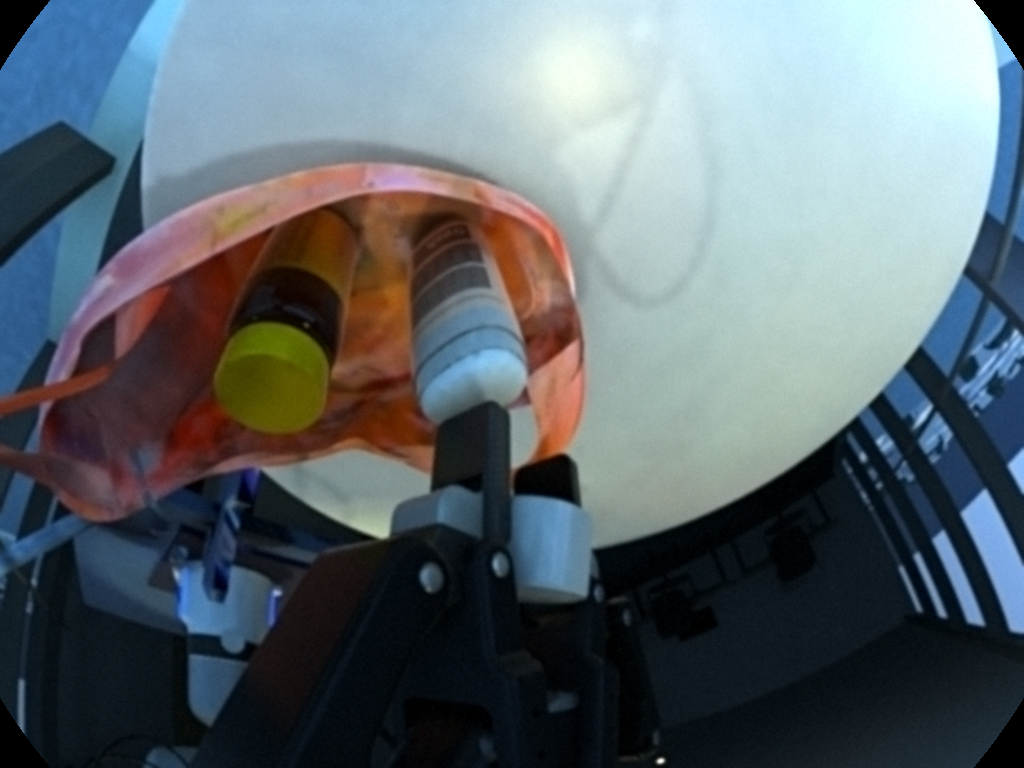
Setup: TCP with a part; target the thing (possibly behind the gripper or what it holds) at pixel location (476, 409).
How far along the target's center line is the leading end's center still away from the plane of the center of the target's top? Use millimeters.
40.7 mm
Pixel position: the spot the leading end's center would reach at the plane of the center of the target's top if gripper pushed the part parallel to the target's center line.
[487, 405]
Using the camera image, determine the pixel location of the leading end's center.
[512, 518]
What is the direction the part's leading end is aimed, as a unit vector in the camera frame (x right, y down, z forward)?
[0.13, -0.80, 0.58]
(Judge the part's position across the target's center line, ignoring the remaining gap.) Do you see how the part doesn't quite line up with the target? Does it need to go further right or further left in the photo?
It needs to go further left.
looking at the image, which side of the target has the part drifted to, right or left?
right
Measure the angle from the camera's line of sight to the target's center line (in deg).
51.0°
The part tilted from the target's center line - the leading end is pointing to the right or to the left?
Right
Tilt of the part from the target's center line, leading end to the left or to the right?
Right
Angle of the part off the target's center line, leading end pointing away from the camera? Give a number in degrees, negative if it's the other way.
-5.5
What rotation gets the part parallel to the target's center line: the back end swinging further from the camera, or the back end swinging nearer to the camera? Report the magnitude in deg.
Nearer, 5.5°
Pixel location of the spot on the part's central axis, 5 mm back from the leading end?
[509, 536]
